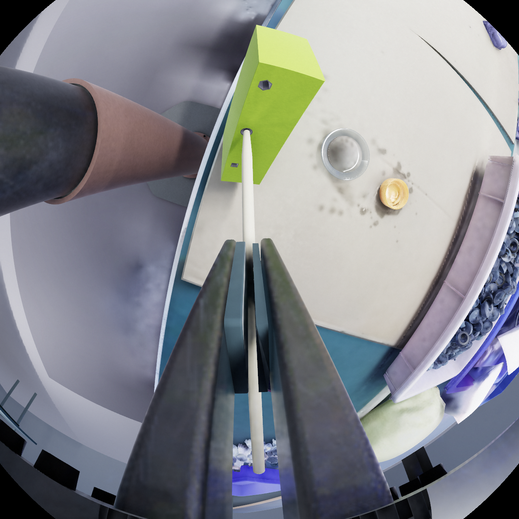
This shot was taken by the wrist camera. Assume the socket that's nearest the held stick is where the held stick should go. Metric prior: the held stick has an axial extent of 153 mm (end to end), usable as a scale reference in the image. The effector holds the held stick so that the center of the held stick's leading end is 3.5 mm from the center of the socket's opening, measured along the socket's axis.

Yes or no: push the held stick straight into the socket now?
No. Swing the held stick's tail end 5 degrees away from the viewer, pivoting on its leading end. Move the held stick 4.1 mm away from the viewer. Then slide it straight in.
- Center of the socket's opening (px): (246, 132)
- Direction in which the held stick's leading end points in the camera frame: [-0.04, -0.96, 0.29]
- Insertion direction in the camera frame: [-0.03, -0.98, 0.20]
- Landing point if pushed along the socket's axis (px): (246, 126)
